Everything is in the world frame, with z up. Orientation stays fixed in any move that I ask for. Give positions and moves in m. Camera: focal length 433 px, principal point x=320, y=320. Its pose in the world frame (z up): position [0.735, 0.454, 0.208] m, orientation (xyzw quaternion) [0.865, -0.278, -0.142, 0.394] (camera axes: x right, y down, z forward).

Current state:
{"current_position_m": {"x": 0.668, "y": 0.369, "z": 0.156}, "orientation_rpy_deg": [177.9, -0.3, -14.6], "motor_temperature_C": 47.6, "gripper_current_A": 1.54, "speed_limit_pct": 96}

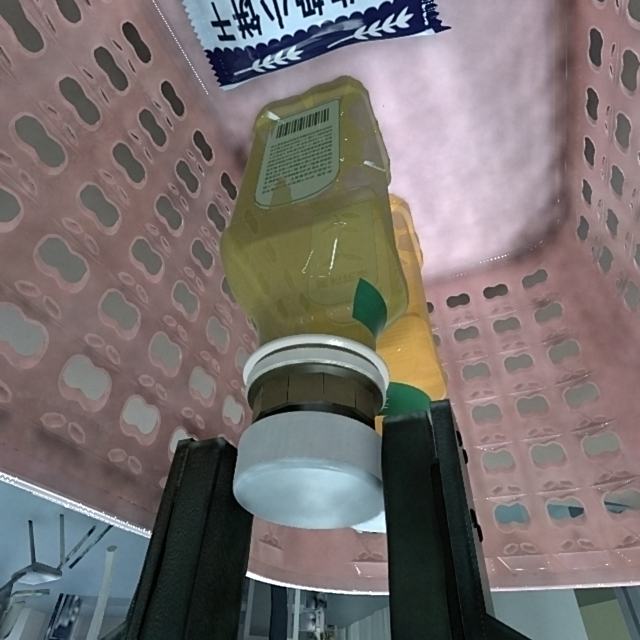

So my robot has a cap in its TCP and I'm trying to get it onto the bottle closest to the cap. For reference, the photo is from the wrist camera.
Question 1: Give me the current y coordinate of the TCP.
0.369
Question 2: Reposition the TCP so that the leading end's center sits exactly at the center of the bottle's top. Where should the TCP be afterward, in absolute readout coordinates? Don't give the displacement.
{"x": 0.669, "y": 0.370, "z": 0.151}
